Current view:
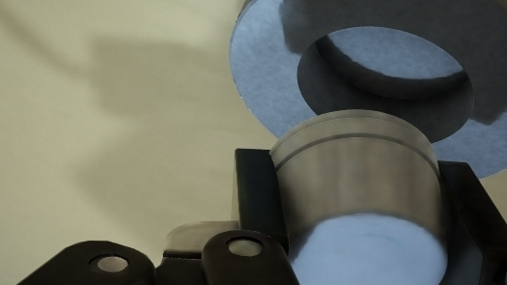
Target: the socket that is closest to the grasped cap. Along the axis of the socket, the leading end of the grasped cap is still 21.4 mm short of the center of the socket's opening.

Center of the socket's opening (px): (382, 90)
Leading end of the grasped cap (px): (349, 172)
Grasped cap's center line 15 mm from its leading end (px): (356, 233)
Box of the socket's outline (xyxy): [297, 26, 474, 146]
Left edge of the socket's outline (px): (297, 69)
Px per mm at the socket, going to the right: 5.0
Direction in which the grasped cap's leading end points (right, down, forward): [0.03, -0.66, 0.75]
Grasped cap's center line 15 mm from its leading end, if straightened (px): (331, 238)
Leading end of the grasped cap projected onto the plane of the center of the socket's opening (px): (371, 90)
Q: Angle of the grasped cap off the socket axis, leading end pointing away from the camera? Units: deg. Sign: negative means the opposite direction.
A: 11
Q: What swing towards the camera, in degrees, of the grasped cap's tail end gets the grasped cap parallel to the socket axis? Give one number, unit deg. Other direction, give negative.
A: -11
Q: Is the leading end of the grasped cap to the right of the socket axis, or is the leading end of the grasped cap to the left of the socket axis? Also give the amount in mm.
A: 2.3 mm left
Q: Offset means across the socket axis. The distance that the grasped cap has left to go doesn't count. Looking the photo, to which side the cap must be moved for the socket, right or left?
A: Right
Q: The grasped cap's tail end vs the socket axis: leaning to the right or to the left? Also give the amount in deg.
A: 16° right
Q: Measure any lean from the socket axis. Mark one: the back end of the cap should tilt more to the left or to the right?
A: left
